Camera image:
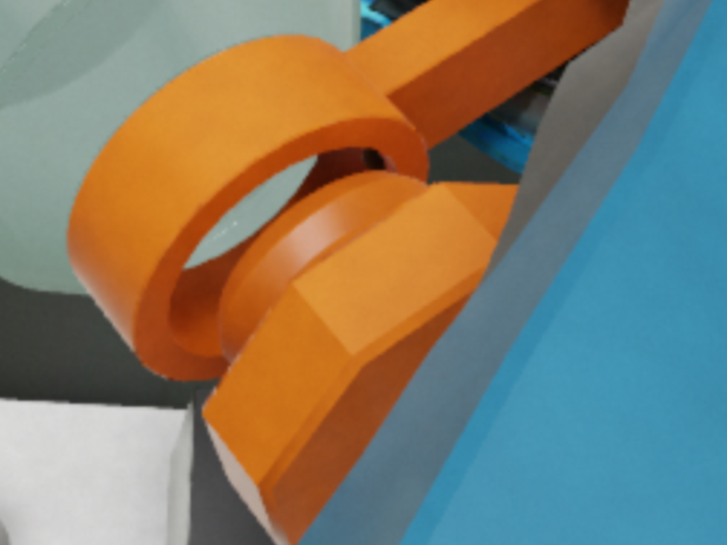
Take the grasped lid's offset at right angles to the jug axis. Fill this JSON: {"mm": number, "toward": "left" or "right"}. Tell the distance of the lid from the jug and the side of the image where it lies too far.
{"mm": 2.1, "toward": "right"}

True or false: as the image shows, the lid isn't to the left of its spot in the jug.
True

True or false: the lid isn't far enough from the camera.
False

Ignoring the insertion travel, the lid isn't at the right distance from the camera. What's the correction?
Bring it closer to the camera.
